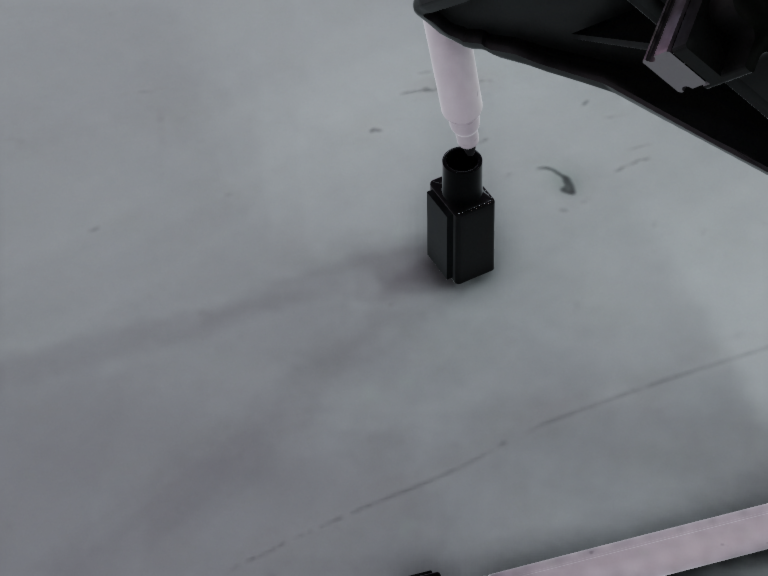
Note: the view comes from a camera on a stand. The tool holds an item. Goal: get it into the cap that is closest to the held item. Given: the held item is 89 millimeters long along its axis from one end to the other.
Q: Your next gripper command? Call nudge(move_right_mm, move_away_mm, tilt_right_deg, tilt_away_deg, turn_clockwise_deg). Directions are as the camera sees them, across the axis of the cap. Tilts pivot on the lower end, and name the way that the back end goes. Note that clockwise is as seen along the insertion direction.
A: nudge(-1.9, 1.4, 6, 13, 0)
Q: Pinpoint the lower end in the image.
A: x=470, y=153
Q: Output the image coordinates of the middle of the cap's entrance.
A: x=462, y=159
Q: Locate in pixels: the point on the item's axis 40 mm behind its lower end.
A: x=450, y=47
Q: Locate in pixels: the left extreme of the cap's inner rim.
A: x=445, y=159
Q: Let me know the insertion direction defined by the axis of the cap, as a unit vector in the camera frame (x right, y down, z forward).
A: [0.03, 0.68, 0.73]
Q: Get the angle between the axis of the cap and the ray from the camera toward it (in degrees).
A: 46°
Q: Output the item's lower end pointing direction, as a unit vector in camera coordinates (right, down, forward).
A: [0.14, 0.50, 0.86]
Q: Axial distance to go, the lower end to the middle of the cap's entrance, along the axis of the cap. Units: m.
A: 0.0034 m
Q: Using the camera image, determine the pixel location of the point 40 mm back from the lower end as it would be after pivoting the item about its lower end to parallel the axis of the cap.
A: x=471, y=16
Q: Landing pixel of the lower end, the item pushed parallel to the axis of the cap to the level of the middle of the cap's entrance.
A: x=470, y=164
